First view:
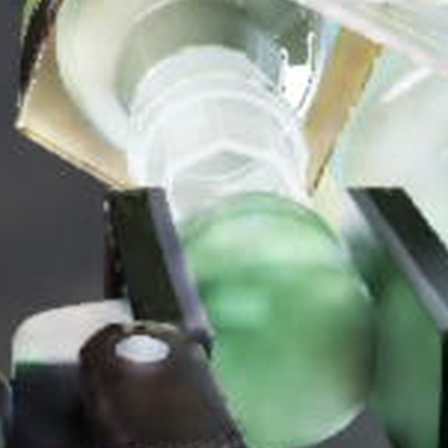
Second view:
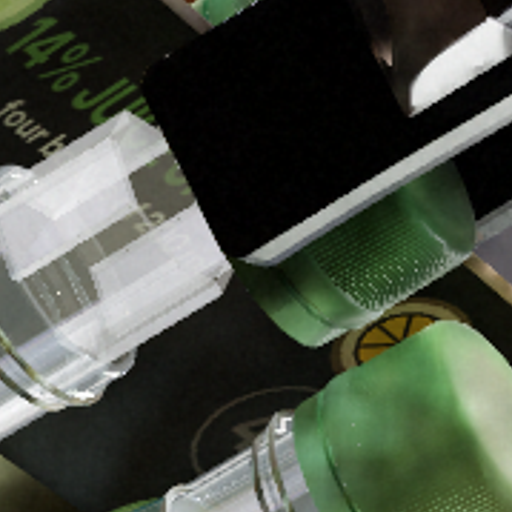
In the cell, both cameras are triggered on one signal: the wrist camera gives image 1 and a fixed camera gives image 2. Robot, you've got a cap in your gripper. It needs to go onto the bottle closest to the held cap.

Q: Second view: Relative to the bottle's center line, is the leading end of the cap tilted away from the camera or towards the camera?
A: Towards

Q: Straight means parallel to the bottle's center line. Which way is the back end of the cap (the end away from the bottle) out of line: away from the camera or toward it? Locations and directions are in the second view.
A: Away from the camera
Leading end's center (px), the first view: (248, 280)
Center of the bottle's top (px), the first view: (229, 211)
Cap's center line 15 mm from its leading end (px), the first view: (271, 342)
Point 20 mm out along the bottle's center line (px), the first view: (248, 289)
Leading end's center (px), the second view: (253, 237)
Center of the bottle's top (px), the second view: (173, 201)
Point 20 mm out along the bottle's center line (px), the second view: (337, 101)
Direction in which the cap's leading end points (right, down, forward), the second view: [-0.83, 0.50, 0.27]
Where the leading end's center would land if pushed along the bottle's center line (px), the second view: (210, 264)
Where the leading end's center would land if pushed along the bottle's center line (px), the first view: (243, 259)

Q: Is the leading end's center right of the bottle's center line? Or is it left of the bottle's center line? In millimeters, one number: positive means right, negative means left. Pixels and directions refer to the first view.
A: 0.3
